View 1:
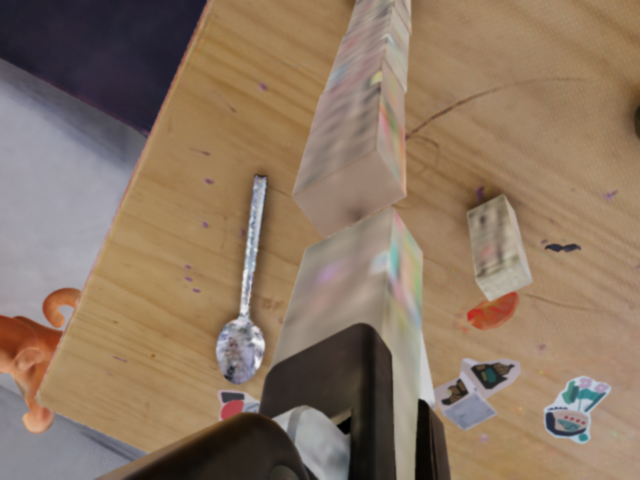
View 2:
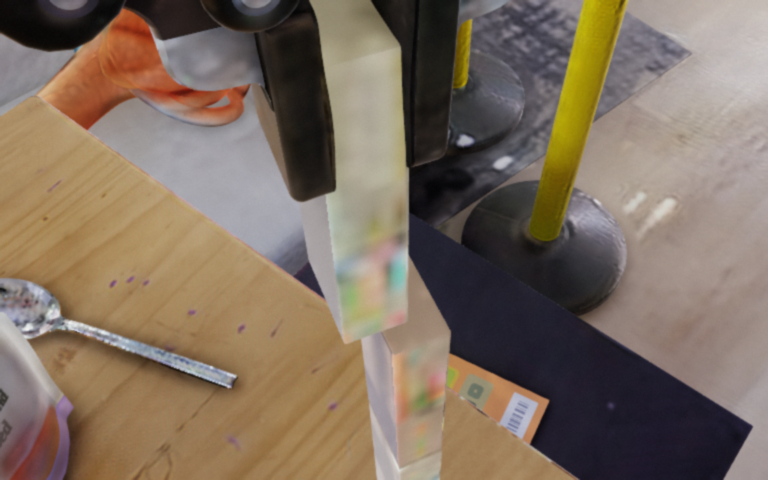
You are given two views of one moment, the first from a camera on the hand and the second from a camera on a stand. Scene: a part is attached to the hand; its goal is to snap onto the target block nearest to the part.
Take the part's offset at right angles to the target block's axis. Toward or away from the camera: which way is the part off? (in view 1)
Away from the camera

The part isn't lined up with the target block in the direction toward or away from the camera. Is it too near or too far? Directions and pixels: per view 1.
Too far

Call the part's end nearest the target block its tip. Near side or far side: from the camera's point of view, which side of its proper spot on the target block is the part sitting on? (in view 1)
Far side

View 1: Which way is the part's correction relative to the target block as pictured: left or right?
Left
